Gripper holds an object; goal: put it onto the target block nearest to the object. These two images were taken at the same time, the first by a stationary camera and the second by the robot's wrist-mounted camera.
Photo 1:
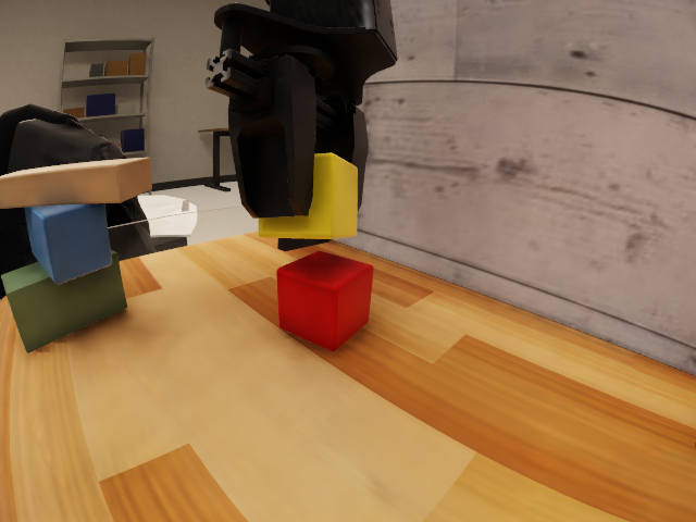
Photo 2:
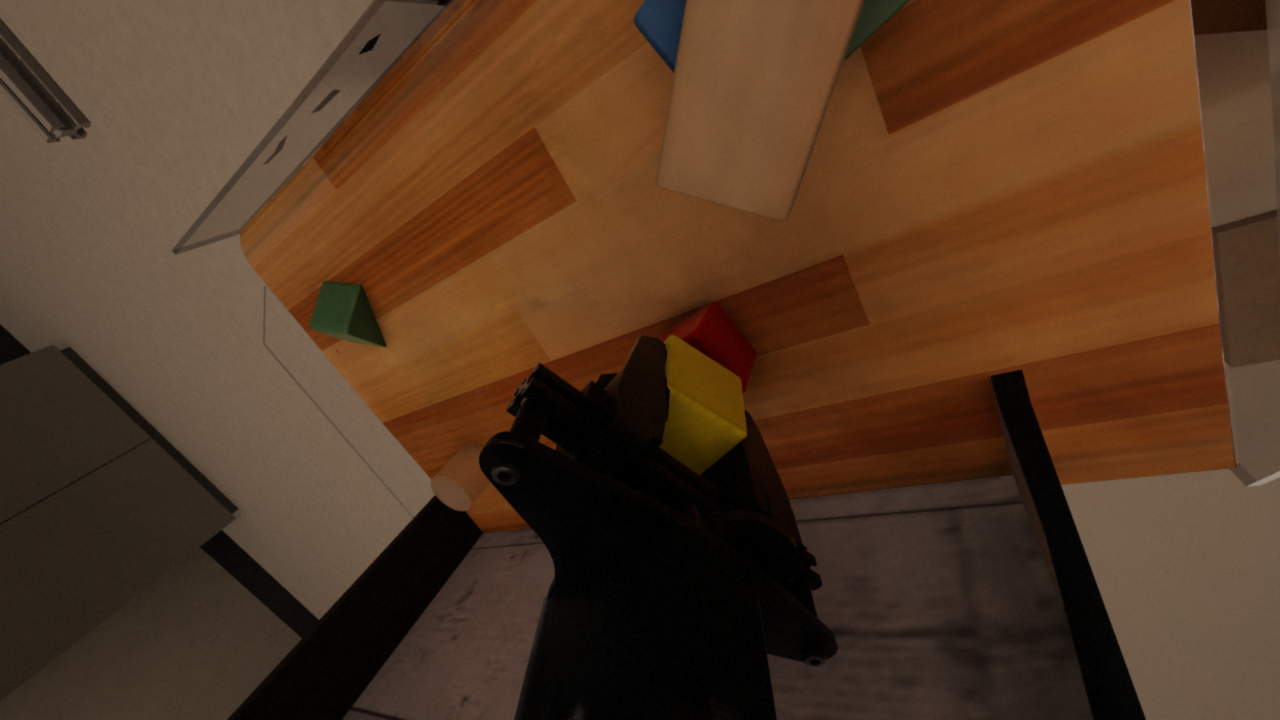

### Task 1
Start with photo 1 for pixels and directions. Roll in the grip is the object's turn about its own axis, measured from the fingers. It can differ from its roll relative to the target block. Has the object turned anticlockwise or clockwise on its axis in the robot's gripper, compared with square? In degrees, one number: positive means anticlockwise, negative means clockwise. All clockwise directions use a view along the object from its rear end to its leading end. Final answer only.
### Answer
6.2
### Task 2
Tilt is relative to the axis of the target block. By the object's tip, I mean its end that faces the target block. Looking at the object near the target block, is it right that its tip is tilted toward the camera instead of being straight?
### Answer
Yes
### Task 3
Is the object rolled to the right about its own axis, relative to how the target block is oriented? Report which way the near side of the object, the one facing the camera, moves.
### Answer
Yes
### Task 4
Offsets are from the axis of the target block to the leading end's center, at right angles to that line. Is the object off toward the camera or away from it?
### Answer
toward
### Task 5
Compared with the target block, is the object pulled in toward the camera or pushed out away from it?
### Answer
Pulled in
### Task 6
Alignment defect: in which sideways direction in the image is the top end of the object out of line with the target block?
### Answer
Left
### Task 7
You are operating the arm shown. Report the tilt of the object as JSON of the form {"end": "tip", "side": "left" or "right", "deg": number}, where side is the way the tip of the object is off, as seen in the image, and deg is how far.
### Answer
{"end": "tip", "side": "right", "deg": 1.7}
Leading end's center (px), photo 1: [310, 237]
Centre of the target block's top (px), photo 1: [326, 266]
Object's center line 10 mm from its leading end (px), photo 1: [310, 211]
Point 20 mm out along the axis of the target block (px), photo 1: [328, 218]
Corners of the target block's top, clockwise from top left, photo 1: [275, 267], [318, 249], [375, 264], [336, 288]
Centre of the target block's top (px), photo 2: [691, 379]
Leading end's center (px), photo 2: [681, 382]
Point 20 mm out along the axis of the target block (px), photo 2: [675, 411]
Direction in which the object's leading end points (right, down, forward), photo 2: [0.10, -0.57, 0.82]
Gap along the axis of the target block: 13 mm
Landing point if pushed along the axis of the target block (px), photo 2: [690, 363]
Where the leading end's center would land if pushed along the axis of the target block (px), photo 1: [309, 267]
